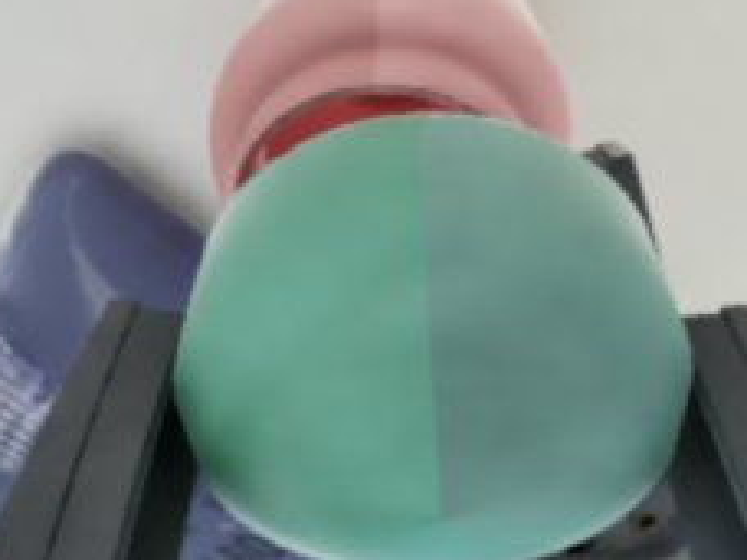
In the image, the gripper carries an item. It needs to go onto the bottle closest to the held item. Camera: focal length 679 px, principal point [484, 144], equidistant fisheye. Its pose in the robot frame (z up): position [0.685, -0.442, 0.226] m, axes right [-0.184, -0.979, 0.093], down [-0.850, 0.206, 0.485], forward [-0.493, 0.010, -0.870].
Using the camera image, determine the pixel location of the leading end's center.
[429, 301]
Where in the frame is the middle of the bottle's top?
[384, 218]
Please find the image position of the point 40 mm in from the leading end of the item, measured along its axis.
[441, 514]
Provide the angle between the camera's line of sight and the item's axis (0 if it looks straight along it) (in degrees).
42.5°
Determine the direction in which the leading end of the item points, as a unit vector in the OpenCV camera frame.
[-0.10, -0.49, 0.87]
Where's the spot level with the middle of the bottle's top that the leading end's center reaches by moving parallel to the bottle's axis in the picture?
[427, 245]
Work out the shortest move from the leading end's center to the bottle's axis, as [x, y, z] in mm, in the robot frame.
[7.6, 6.0, 0.0]
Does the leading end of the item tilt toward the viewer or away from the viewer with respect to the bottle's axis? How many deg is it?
toward, 0.2°
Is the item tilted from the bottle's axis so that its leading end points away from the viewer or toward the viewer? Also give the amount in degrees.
toward, 0.2°
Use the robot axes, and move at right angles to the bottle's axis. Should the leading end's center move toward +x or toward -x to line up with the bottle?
+x
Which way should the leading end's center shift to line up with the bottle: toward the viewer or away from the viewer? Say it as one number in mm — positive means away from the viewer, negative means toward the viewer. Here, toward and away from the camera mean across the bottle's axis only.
-5.8
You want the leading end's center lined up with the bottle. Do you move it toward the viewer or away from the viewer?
toward
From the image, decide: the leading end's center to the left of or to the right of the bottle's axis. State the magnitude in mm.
right, 7.7 mm
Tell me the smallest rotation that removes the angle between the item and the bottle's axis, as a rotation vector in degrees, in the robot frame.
[0, 0, 0]
